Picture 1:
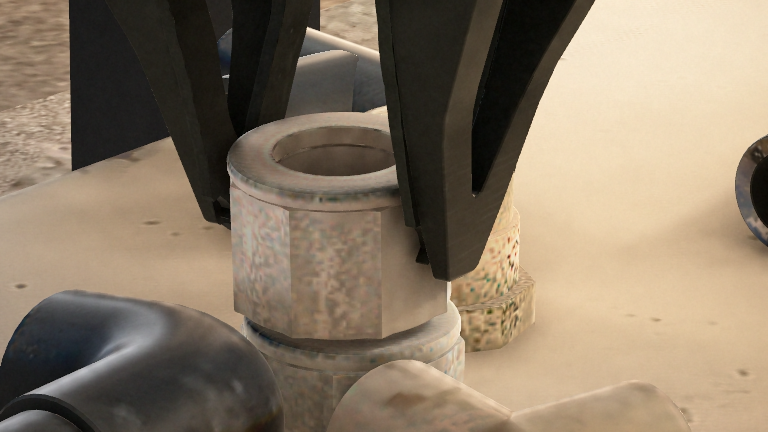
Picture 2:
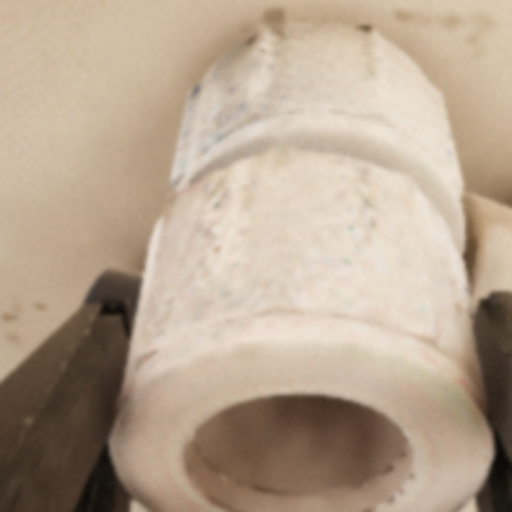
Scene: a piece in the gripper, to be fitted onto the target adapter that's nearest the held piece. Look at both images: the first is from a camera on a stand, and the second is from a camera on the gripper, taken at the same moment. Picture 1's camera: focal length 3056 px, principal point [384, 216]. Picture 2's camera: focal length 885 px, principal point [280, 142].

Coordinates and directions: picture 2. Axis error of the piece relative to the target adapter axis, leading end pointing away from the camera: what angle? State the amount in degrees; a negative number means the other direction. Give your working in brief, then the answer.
If it were straight, the piece would be seen about 43° from end-on
It's seen about 46° from end-on
Its tail end leans 46 - 43 = 3° farther from the camera, so its leading end points closer to the camera
=> -3
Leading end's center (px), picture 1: [342, 294]
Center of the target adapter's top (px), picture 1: [352, 311]
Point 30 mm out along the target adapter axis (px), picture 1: [354, 148]
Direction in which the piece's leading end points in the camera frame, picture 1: [0.01, 0.92, 0.39]
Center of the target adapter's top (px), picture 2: [314, 250]
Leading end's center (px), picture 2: [301, 269]
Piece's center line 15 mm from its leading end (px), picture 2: [301, 368]
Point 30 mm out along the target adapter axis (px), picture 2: [317, 454]
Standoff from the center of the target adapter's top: 3.0 mm
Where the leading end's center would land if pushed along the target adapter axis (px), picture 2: [301, 252]
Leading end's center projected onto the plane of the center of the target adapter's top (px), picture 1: [342, 310]
